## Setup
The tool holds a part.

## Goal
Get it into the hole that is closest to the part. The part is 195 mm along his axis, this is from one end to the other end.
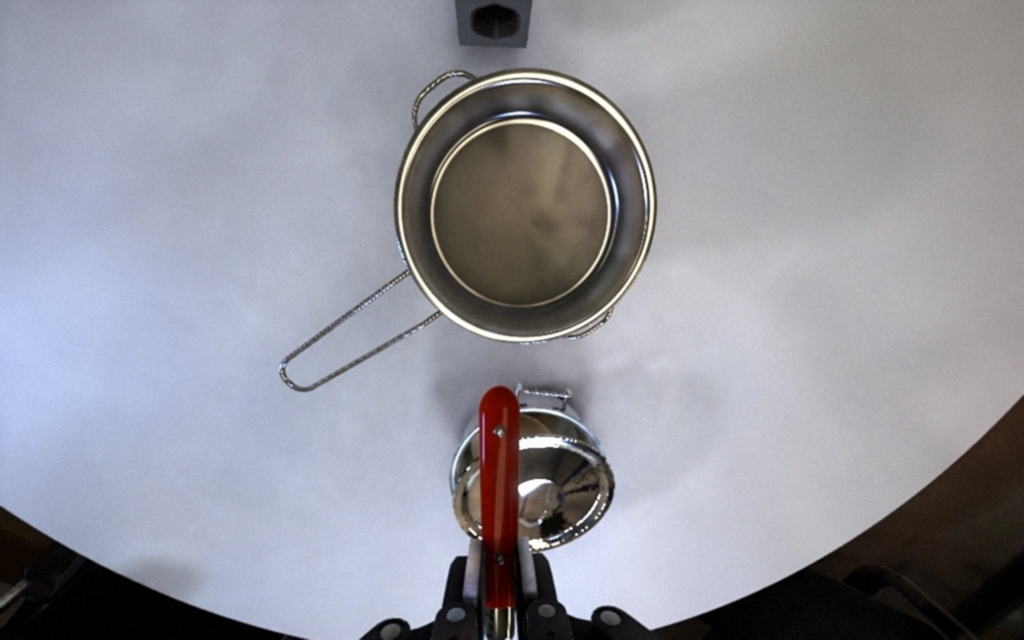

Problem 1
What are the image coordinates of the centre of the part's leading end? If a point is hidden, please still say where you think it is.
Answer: (499, 385)
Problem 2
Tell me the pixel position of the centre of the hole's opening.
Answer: (495, 22)
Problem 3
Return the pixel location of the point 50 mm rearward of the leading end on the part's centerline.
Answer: (499, 506)
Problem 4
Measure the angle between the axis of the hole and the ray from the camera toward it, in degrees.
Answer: 47.2°
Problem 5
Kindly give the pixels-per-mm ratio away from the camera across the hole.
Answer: 2.0
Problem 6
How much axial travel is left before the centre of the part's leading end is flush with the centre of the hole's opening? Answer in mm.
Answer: 160 mm
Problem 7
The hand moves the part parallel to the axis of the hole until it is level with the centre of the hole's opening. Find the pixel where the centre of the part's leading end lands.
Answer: (496, 28)
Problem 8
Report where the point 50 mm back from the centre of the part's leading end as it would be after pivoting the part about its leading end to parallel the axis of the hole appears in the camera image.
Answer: (500, 506)
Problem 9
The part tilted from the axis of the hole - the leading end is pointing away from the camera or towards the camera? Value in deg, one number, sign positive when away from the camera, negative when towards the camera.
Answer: -0.3
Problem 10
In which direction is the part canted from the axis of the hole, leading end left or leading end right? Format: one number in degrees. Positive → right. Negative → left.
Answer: 0.4
